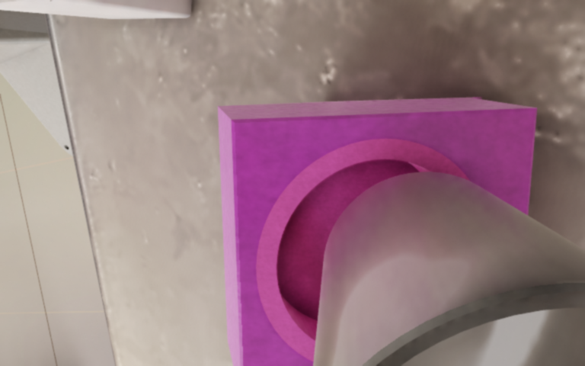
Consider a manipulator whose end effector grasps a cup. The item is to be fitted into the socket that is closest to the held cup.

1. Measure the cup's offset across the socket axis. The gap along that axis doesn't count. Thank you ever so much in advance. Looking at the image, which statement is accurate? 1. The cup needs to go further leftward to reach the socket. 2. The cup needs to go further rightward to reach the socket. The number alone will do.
1

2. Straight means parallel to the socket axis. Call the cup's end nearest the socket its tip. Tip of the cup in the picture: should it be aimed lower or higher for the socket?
lower

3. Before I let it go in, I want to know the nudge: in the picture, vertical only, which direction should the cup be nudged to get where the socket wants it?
Down

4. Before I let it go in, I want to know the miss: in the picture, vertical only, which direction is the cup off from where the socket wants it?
Up

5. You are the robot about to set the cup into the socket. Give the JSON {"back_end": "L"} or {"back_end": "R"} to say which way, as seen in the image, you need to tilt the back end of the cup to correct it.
{"back_end": "R"}

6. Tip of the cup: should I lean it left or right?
Left.
